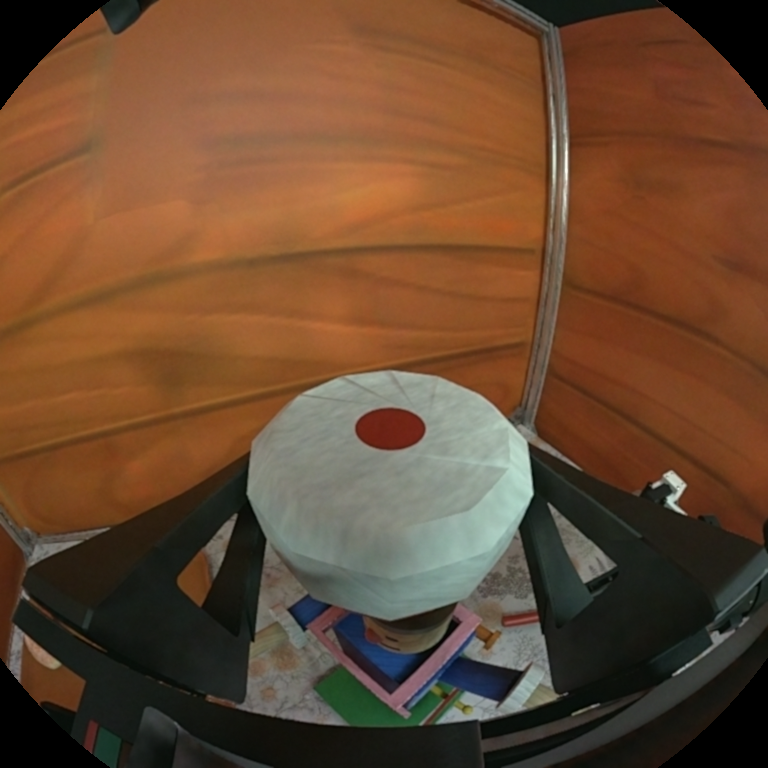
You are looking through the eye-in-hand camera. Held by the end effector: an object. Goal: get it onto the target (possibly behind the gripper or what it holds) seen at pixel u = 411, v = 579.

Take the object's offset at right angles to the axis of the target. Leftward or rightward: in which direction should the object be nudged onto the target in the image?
Rightward
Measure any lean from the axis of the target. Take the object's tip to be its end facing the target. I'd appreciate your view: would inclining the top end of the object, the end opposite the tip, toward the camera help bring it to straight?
No
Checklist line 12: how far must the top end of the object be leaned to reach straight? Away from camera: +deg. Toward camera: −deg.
2°
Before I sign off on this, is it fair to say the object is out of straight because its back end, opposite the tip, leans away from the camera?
No
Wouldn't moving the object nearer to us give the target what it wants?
No
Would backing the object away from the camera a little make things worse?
No
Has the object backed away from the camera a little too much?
No
